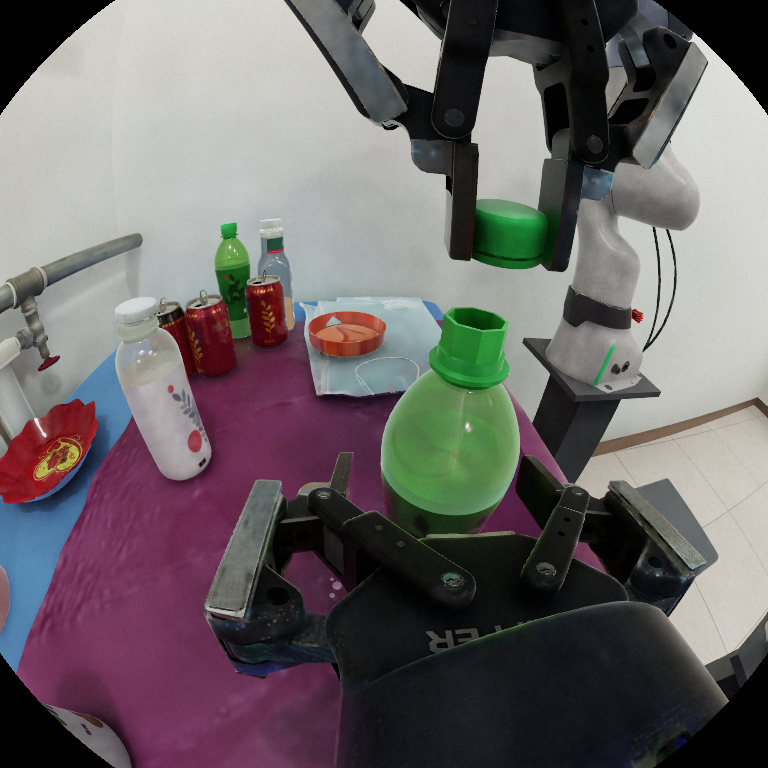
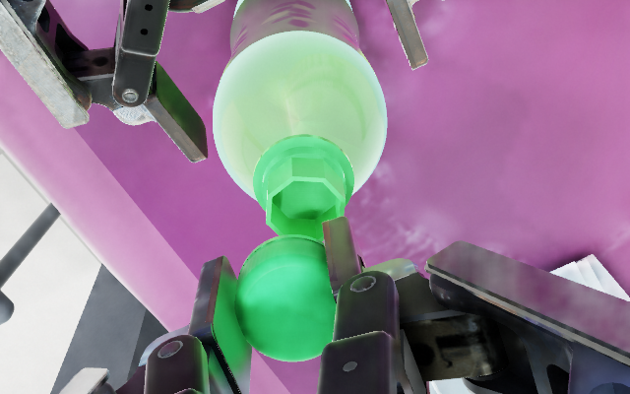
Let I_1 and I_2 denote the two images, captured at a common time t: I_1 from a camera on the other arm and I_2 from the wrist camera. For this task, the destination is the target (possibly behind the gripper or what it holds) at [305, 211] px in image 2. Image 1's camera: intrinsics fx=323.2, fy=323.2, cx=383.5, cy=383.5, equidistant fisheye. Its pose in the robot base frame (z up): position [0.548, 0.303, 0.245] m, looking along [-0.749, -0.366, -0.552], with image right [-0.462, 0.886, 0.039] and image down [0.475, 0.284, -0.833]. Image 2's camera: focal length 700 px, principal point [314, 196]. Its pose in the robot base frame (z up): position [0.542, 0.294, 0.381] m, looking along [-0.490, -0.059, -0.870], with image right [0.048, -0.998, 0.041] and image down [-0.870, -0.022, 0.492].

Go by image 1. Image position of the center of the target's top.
[477, 318]

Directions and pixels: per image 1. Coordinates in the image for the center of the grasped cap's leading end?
[501, 250]

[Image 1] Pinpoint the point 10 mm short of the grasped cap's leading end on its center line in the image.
[504, 225]

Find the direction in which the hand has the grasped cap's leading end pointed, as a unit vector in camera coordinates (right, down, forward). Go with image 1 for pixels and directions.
[0.06, 0.68, 0.73]

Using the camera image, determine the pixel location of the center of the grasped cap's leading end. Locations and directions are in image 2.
[293, 286]

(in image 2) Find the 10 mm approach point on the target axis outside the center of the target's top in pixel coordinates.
[306, 229]

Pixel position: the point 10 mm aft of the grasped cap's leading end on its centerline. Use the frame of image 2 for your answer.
[293, 301]

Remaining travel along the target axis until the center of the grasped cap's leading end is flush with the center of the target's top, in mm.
25 mm

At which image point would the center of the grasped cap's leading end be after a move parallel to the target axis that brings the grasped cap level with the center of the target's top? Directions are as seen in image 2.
[291, 236]

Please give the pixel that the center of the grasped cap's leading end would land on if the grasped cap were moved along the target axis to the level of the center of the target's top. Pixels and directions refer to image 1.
[491, 313]

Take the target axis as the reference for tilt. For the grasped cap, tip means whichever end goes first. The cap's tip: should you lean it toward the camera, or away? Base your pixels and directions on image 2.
toward

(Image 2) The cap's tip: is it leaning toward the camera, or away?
away

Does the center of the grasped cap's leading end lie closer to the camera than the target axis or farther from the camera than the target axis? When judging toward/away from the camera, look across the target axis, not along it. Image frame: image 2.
farther

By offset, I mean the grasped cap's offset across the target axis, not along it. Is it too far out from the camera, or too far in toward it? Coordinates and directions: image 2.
Too far out from the camera, 9 mm.

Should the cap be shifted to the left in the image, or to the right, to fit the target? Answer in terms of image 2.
It should be shifted to the right.

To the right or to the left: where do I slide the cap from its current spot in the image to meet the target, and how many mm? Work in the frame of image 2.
To the right, 4 mm
